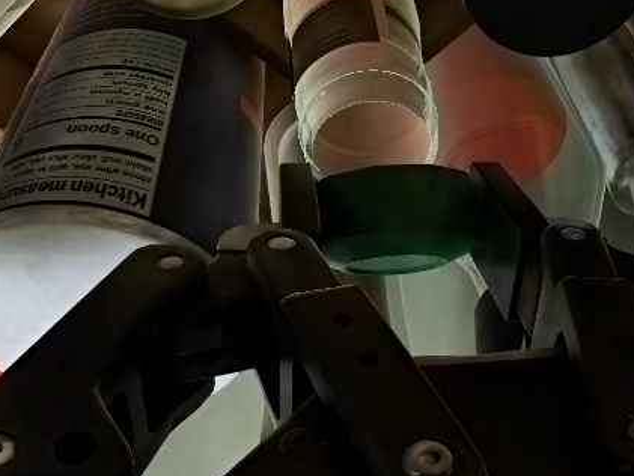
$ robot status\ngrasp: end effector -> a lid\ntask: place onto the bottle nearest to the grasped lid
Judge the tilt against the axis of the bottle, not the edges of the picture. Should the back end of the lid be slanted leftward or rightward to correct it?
It should be slanted rightward.
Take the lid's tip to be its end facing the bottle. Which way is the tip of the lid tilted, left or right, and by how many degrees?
Right, 4 degrees
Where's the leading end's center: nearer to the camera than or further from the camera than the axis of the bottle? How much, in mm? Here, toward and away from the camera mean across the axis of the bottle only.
3.4 mm nearer
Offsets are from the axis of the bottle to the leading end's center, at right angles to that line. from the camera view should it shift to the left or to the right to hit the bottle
to the left
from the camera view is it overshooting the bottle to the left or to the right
to the right
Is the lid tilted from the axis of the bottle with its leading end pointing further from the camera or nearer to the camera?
Nearer
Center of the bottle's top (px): [371, 151]
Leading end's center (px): [389, 191]
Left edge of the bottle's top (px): [304, 161]
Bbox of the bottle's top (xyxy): [304, 96, 438, 199]
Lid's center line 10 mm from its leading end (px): [392, 233]
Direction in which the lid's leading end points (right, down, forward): [-0.03, -0.94, 0.34]
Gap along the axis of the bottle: 19.3 mm
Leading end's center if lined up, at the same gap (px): [379, 203]
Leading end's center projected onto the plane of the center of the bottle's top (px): [381, 139]
